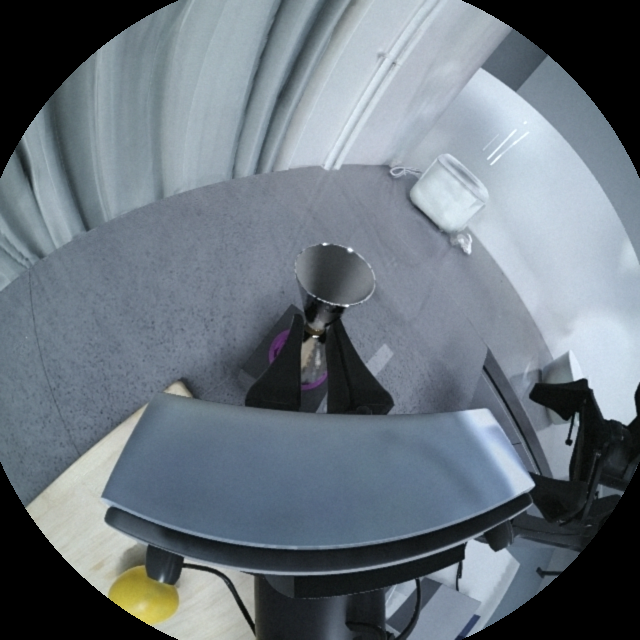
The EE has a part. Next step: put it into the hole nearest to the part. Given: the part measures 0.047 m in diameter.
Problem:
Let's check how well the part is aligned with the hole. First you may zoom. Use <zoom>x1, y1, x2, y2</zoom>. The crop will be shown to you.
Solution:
<zoom>220, 240, 420, 440</zoom>
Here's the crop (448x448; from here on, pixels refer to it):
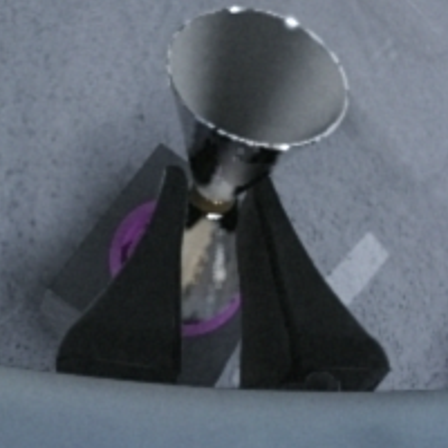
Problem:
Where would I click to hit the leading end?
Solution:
(185, 266)
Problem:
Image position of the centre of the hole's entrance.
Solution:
(180, 264)
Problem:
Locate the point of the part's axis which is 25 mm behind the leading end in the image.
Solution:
(195, 240)
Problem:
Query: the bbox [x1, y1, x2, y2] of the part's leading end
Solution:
[126, 214, 243, 323]
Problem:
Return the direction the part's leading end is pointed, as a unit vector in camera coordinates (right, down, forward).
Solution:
[-0.20, 0.52, 0.83]
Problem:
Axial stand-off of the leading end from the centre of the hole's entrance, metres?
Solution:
0.0130 m
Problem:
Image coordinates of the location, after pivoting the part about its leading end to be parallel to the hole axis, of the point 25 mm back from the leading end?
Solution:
(208, 245)
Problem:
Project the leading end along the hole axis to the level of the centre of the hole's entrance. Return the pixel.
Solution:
(175, 275)
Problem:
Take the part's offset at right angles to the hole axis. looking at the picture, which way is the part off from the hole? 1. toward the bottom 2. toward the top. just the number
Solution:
1
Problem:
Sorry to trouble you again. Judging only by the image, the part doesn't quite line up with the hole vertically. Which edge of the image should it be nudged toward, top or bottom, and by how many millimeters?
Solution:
Top, 5.4 mm
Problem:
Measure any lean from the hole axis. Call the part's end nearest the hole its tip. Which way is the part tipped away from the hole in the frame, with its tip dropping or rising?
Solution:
dropping
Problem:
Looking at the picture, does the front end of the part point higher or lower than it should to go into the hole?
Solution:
lower
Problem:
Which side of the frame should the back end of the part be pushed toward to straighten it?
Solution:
Right
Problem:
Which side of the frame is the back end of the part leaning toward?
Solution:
Left
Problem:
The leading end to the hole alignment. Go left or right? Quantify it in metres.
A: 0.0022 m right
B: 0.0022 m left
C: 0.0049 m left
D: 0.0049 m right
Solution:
A
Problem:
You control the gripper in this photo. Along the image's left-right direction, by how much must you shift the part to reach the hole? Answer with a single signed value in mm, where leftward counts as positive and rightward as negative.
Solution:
-2.2 mm
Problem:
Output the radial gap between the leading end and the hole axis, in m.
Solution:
0.0058
